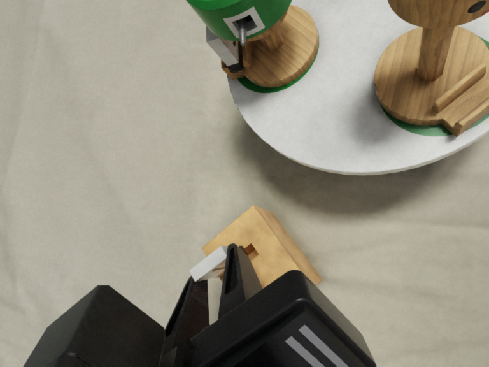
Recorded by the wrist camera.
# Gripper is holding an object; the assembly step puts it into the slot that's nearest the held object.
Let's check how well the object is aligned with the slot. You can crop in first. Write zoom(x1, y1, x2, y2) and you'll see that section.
zoom(190, 210, 290, 310)
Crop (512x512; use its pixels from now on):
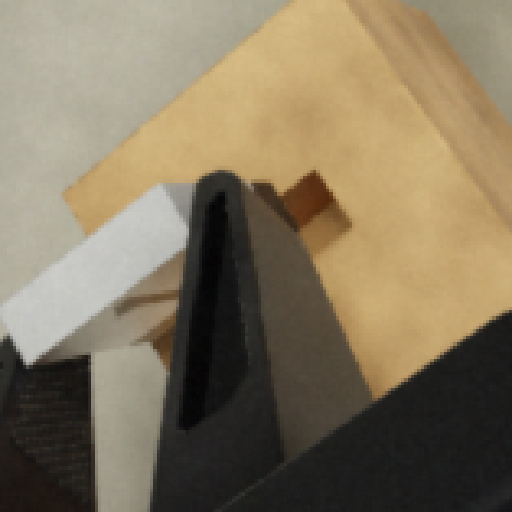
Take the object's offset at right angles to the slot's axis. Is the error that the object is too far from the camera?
Yes
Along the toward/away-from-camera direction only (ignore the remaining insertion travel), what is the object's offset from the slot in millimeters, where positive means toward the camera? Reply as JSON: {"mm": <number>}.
{"mm": -4}
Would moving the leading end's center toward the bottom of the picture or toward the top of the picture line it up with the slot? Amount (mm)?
0 mm
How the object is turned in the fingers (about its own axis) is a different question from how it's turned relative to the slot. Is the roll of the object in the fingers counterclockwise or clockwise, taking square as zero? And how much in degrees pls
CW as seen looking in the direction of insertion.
0°
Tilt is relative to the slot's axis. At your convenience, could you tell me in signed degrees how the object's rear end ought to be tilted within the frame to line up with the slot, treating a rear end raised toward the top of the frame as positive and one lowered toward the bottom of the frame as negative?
+2°
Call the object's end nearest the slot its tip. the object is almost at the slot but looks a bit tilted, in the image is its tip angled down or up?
its tip is angled up.
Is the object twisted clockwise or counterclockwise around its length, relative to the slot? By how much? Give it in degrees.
clockwise, 2°
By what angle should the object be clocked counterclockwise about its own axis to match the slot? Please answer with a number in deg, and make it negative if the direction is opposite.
2
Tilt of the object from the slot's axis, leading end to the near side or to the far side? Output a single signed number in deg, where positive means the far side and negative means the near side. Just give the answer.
1
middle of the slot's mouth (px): (258, 258)
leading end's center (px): (215, 260)
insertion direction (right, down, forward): [0.39, 0.20, 0.90]
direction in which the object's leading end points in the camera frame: [0.37, 0.16, 0.91]
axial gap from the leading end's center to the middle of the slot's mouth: 6 mm
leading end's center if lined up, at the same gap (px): (240, 258)
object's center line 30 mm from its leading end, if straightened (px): (107, 262)
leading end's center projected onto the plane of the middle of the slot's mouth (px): (234, 260)
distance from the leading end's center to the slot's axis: 4 mm
